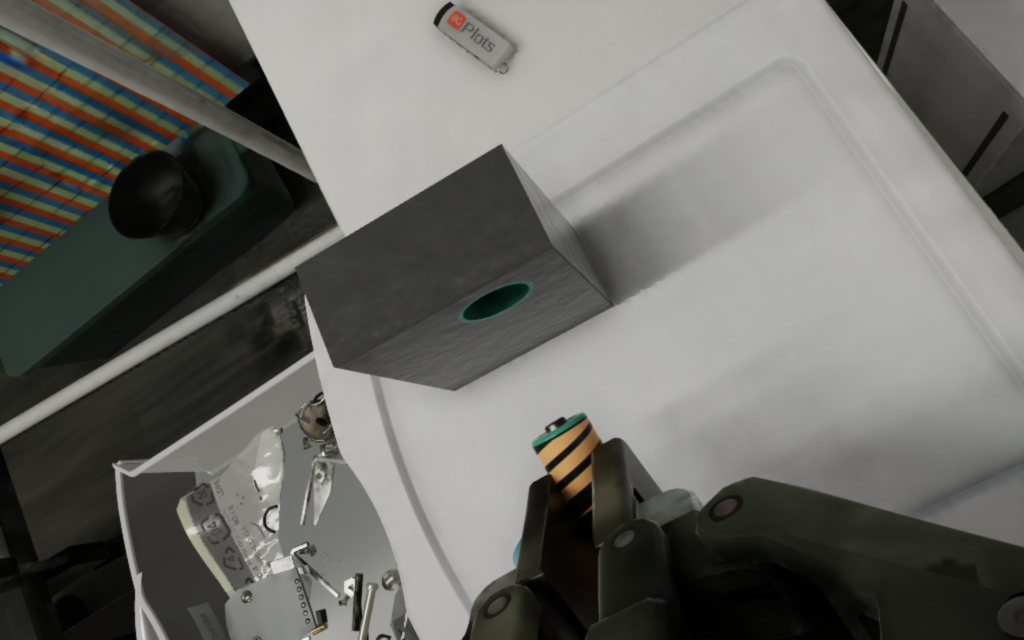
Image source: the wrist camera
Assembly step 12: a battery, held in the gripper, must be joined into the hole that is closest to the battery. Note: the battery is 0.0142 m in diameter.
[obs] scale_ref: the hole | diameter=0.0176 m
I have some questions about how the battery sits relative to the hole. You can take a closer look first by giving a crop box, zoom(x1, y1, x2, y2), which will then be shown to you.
zoom(360, 170, 680, 490)
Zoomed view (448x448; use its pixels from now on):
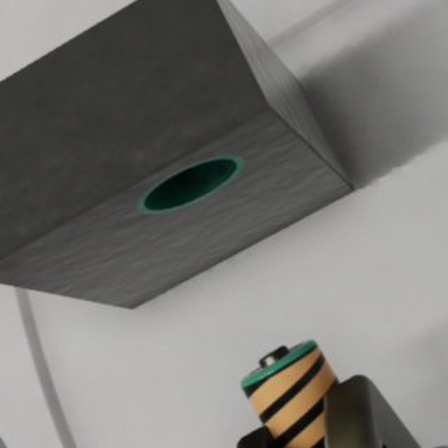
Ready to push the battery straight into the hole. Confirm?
Not yet. Tilt the battery's back end 6° left and 12° toward the camera, pivoting on its leading end. Shift the battery 4.7 mm away from the camera. Then guide it straight in.
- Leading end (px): (271, 352)
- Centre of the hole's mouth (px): (190, 185)
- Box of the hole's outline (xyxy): [144, 159, 236, 210]
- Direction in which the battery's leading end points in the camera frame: [-0.51, -0.86, 0.08]
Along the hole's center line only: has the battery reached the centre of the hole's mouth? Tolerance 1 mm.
No
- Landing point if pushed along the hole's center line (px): (189, 176)
